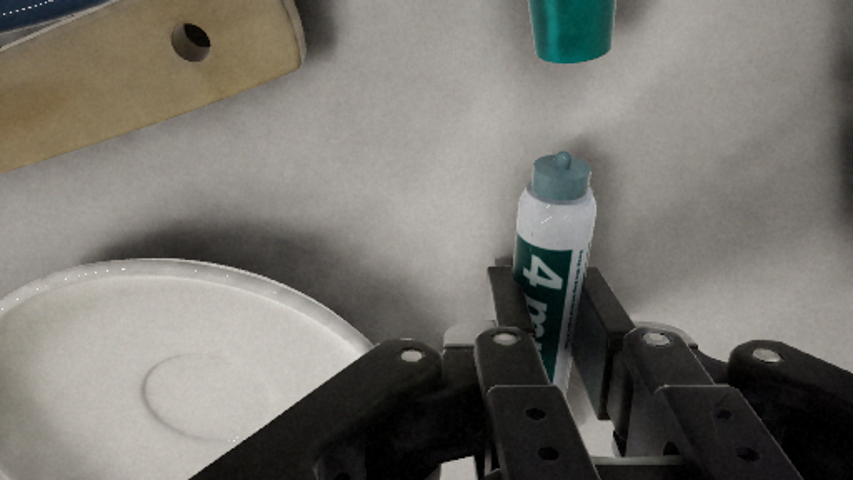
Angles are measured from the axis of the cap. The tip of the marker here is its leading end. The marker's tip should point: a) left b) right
a

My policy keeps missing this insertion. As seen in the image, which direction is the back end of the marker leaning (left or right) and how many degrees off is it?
Left, 8 degrees

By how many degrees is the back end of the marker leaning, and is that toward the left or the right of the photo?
8°, toward the left.

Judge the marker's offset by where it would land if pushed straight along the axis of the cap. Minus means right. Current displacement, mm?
2 mm

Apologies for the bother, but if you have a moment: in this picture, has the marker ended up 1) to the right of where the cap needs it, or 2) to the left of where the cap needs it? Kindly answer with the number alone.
2

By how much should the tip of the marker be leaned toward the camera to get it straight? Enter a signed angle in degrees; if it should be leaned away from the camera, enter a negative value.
5°

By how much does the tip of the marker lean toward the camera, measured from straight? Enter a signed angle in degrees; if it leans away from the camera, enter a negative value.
-5°

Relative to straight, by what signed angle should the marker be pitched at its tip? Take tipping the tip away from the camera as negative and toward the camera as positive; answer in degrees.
+5°
